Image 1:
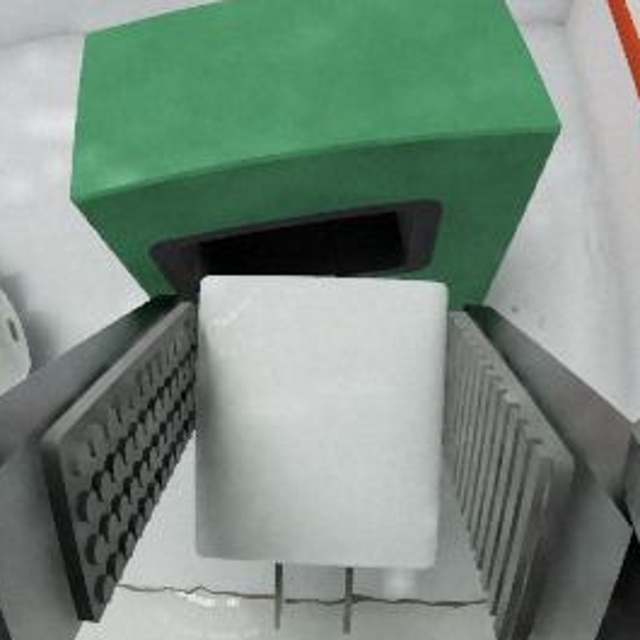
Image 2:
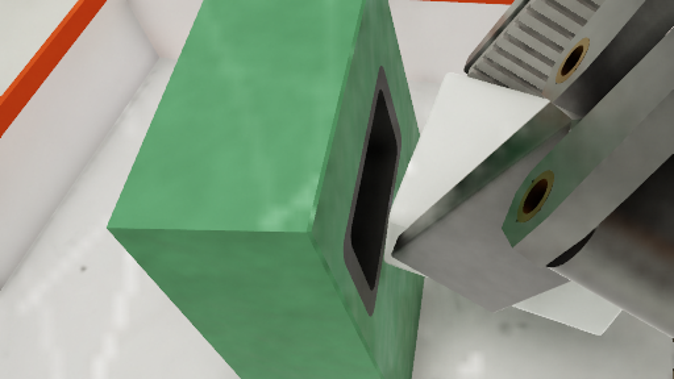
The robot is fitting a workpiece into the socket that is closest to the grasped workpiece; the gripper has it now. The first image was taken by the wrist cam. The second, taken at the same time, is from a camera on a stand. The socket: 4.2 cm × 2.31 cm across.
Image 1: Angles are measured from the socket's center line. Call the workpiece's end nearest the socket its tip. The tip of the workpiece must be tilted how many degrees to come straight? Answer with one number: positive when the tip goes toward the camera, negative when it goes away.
-15°

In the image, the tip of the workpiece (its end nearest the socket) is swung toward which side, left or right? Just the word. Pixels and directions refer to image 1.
right

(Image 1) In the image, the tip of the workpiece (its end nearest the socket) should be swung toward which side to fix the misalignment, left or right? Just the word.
left

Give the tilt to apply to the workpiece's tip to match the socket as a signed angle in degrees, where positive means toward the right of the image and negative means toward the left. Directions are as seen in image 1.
-10°

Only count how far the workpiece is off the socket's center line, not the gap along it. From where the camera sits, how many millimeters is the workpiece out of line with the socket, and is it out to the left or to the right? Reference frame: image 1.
3.7 mm, to the right

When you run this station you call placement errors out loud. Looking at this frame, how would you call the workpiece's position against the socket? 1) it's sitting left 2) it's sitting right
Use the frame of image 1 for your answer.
2

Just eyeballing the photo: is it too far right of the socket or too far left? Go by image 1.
It's too far right.

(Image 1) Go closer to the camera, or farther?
Farther.

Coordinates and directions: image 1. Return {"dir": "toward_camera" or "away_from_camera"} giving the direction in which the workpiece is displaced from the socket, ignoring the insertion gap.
{"dir": "toward_camera"}

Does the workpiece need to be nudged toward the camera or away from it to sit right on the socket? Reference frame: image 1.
Away from it
